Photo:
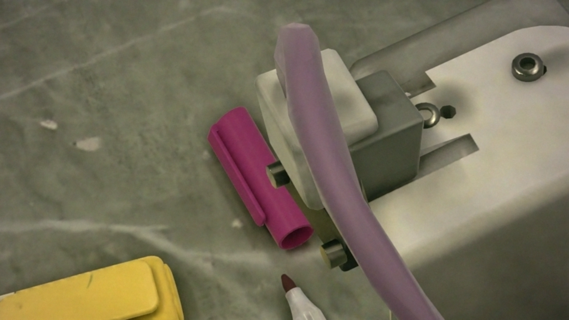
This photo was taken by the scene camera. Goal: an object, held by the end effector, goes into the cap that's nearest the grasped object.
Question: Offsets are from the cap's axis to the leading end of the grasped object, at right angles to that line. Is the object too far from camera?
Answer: No
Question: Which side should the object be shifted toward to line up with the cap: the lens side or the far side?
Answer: the far side
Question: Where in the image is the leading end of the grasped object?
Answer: (282, 274)
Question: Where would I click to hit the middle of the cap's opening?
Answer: (296, 237)
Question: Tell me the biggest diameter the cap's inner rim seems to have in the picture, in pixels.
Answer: 35
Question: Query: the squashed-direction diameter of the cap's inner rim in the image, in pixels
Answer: 15
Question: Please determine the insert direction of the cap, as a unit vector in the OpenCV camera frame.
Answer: [-0.46, -0.76, 0.45]
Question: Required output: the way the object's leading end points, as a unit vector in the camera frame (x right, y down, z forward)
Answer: [-0.46, -0.77, 0.44]
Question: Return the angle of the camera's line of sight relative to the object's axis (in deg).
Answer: 67
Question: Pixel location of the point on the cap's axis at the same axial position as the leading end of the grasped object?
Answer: (311, 261)
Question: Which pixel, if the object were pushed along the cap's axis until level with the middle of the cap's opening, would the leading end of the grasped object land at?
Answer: (268, 250)
